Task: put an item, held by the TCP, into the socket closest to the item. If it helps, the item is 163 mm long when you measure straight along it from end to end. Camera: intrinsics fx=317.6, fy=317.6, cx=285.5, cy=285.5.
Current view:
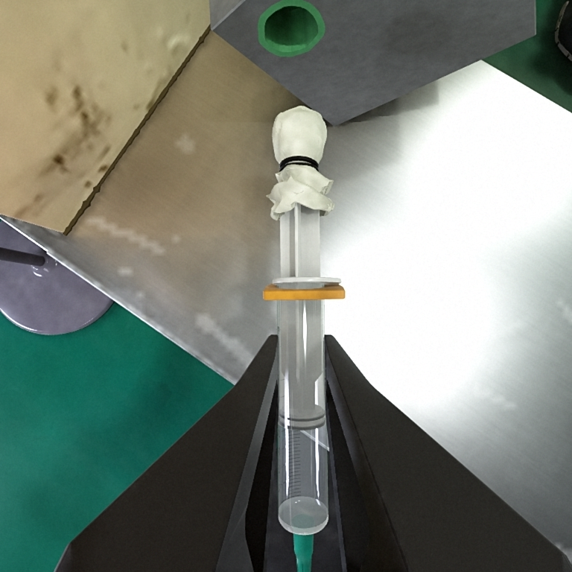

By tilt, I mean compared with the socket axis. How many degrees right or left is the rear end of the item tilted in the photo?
3° left.

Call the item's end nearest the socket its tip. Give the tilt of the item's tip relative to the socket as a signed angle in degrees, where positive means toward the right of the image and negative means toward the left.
+3°

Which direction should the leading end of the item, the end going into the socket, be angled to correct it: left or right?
left

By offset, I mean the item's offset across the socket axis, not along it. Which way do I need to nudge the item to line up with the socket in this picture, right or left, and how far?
Left, 1.1 mm

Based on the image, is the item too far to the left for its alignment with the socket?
No

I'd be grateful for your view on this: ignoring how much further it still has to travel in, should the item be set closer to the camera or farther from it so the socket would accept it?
farther
